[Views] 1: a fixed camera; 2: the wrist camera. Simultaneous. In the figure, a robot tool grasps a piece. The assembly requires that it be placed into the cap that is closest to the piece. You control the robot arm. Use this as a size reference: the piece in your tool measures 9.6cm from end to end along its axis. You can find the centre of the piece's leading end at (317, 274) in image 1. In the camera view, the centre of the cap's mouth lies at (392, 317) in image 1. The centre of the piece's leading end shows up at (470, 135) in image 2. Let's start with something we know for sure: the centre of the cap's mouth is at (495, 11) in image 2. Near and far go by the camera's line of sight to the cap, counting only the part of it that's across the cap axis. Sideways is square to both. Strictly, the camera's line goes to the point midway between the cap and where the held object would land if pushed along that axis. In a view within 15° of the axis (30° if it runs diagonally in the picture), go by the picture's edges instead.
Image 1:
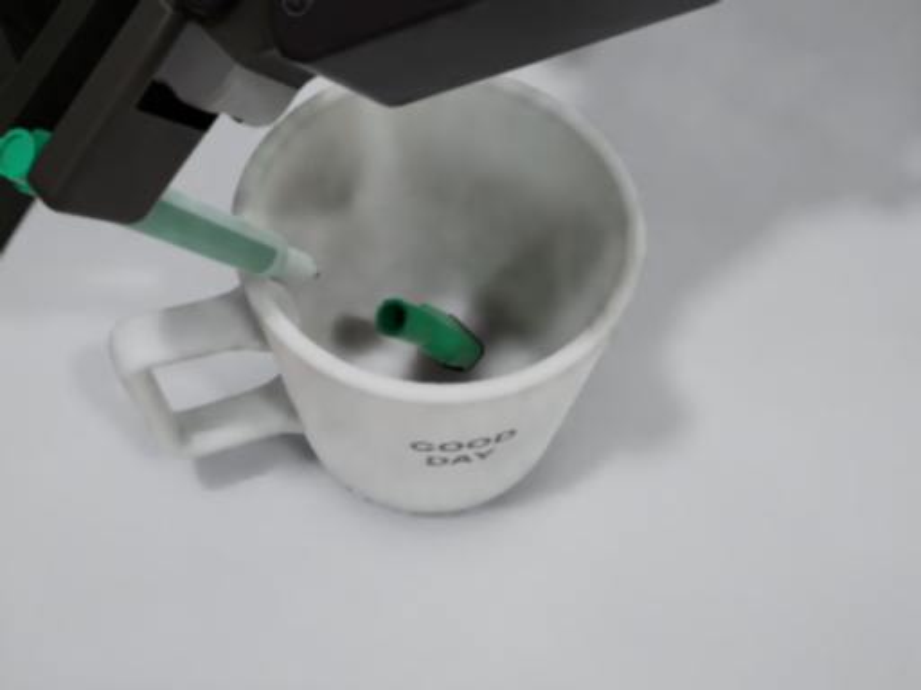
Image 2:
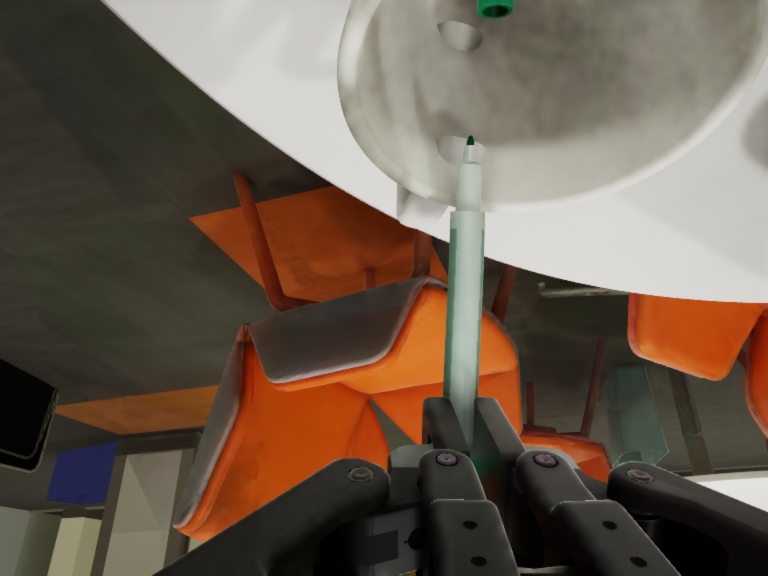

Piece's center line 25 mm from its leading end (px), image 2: (467, 224)
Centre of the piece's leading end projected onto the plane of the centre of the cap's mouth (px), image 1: (379, 300)
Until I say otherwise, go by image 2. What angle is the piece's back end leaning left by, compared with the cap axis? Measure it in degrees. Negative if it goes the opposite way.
0.5
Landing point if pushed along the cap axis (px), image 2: (474, 10)
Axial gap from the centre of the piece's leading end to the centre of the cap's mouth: 34 mm
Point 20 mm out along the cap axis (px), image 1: (358, 303)
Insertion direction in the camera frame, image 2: [0.02, -1.00, -0.06]
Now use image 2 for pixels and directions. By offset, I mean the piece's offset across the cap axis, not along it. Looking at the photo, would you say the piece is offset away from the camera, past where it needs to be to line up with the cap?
No
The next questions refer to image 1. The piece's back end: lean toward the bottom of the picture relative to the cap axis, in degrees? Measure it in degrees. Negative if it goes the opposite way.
0.4
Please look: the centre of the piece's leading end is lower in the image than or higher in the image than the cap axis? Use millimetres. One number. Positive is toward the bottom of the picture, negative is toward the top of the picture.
-3
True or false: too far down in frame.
False
